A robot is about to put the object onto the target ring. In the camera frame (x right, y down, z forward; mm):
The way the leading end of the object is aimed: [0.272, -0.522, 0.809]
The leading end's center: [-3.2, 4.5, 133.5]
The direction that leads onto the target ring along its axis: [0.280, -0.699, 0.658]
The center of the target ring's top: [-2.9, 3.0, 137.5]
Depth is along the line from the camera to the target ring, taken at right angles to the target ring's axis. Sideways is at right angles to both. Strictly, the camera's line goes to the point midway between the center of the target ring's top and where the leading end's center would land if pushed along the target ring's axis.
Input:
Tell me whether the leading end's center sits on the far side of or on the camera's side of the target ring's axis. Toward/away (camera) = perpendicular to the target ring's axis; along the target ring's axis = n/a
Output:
Camera's side

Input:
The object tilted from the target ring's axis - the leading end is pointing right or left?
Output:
Right

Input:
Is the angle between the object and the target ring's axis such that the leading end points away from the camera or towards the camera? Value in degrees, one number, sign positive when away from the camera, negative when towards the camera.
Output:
13
